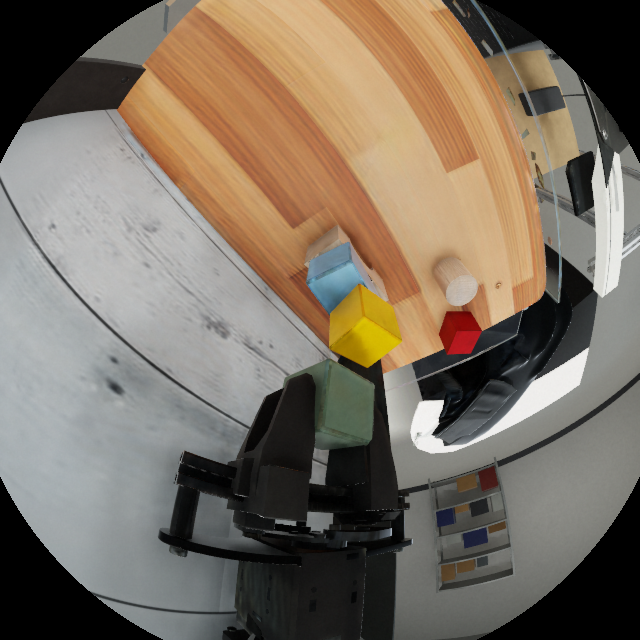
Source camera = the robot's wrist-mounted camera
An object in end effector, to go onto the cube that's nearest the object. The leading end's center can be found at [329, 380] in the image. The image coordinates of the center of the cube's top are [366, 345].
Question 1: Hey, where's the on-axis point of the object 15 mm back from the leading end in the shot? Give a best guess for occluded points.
[325, 411]
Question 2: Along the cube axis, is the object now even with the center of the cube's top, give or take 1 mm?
no
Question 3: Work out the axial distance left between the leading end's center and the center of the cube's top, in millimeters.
22.3
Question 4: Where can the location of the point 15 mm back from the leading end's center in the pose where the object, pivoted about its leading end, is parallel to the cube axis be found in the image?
[328, 409]
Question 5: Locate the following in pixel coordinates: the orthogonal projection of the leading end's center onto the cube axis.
[370, 381]
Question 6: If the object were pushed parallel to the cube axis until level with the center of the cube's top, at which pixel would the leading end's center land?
[329, 344]
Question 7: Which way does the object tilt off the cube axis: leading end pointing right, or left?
right
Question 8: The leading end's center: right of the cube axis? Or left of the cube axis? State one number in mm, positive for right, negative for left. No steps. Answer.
-18.4
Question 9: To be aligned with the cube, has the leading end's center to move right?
yes
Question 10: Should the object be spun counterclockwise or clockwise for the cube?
Counterclockwise
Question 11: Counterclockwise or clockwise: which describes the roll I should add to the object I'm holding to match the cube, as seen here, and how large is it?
Counterclockwise, 9°.
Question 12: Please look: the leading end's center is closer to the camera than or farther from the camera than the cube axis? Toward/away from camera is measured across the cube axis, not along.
closer
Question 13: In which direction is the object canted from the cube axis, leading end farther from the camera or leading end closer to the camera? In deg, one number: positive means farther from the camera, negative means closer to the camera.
-9
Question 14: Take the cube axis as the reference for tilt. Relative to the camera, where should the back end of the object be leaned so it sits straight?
Toward the camera
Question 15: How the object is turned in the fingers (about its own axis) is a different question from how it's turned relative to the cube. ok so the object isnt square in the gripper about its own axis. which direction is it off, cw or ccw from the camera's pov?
cw
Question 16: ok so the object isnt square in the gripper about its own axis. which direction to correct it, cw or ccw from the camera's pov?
ccw
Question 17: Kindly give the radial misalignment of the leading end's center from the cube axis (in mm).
18.6
